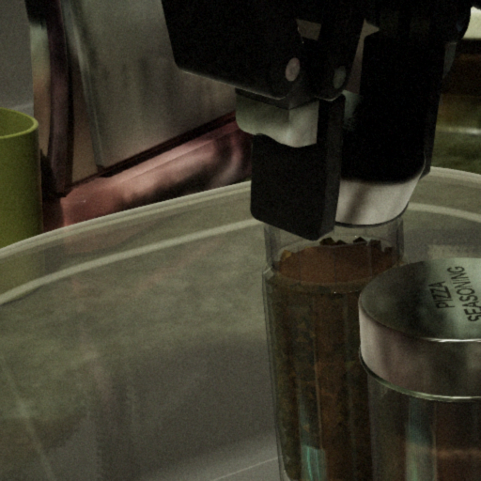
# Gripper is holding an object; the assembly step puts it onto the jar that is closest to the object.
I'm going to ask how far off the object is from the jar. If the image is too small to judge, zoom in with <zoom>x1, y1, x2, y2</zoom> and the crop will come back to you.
<zoom>220, 80, 460, 320</zoom>
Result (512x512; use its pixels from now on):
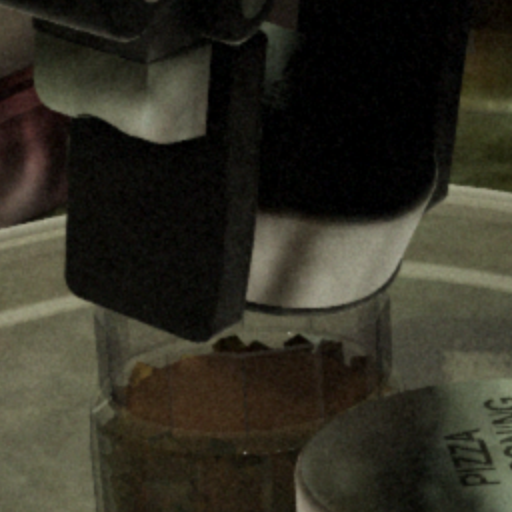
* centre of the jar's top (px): (241, 302)

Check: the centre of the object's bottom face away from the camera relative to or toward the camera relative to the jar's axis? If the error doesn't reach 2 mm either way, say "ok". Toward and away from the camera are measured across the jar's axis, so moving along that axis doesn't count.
ok

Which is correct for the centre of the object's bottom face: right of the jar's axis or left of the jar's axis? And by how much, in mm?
left, 0.1 mm
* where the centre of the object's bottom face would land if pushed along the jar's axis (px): (240, 301)
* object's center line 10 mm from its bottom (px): (261, 139)

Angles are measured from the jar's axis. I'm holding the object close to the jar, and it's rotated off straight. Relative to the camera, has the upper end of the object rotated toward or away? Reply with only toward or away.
toward

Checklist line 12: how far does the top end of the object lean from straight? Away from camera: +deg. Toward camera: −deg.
-18°
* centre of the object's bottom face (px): (233, 202)
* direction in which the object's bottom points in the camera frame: [-0.29, 0.74, 0.61]
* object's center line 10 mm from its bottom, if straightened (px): (228, 126)
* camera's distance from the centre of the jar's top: 29.0 cm
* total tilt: 29 deg
